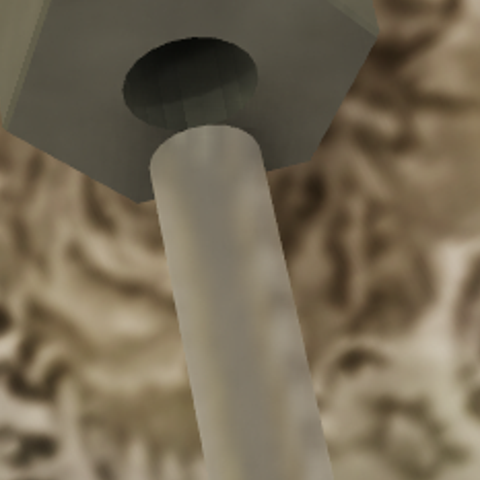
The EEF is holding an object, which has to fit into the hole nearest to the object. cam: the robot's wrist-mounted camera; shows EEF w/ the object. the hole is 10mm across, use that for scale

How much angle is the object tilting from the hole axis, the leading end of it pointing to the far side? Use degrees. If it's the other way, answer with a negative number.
0
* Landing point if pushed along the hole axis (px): (193, 101)
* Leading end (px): (205, 162)
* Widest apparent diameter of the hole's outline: 136 px
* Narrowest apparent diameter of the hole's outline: 90 px
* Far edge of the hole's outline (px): (199, 128)

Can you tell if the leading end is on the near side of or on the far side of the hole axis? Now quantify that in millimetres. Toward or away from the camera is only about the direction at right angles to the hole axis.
Far side, 2 mm

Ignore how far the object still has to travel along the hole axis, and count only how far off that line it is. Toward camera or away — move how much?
2 mm toward the camera.
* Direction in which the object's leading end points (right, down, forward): [-0.18, -0.87, 0.45]

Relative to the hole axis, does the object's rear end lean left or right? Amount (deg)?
Right, 1 deg
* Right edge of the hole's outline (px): (258, 72)
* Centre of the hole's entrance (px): (190, 85)
